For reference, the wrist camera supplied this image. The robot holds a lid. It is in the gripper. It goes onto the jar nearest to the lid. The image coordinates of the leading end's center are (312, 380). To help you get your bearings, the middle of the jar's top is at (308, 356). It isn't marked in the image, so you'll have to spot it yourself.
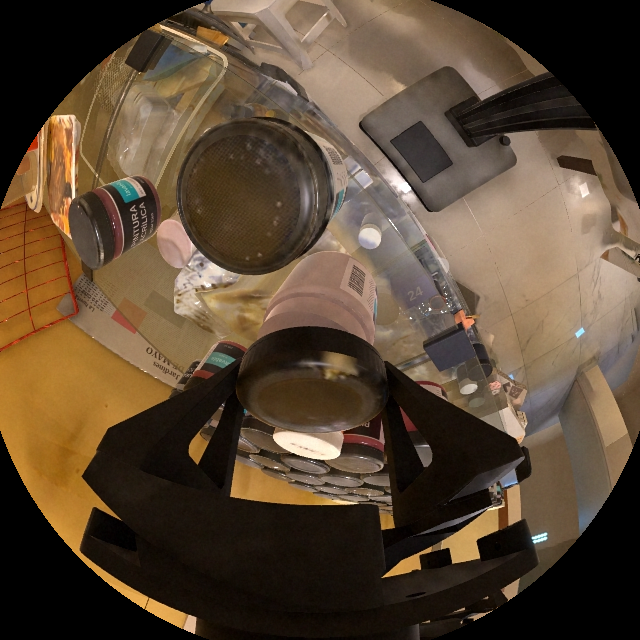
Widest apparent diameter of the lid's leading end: 144 px
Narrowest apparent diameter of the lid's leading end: 86 px
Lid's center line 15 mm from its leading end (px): (311, 407)
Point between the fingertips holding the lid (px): (312, 369)
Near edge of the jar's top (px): (321, 315)
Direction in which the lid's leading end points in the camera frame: [0.01, -0.65, 0.76]
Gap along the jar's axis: 18.3 mm
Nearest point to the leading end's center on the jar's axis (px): (298, 383)
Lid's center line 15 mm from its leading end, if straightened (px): (304, 406)
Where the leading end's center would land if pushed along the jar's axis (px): (321, 352)
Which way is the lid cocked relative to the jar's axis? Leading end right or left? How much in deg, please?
Left, 13 deg
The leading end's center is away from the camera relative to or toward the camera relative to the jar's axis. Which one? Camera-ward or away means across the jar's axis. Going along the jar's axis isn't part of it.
Toward
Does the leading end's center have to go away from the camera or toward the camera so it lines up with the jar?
Away
